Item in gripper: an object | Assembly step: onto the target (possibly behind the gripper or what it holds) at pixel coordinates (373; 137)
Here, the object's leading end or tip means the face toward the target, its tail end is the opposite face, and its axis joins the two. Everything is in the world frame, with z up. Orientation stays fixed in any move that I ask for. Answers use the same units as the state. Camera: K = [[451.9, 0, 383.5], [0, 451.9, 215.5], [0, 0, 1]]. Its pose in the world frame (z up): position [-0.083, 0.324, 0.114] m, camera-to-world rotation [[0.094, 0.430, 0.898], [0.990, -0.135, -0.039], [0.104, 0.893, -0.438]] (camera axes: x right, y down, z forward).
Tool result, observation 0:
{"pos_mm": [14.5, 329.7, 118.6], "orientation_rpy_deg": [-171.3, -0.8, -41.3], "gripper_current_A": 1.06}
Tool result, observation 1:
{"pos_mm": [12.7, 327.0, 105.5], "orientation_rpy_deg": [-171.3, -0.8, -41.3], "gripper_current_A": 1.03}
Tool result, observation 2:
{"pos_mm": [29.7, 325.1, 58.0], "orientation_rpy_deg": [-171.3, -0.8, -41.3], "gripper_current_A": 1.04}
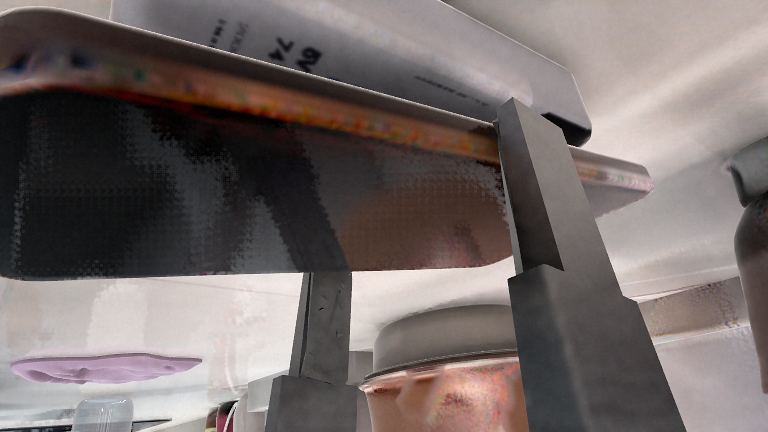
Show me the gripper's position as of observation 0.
[14.5, 329.7, 118.6]
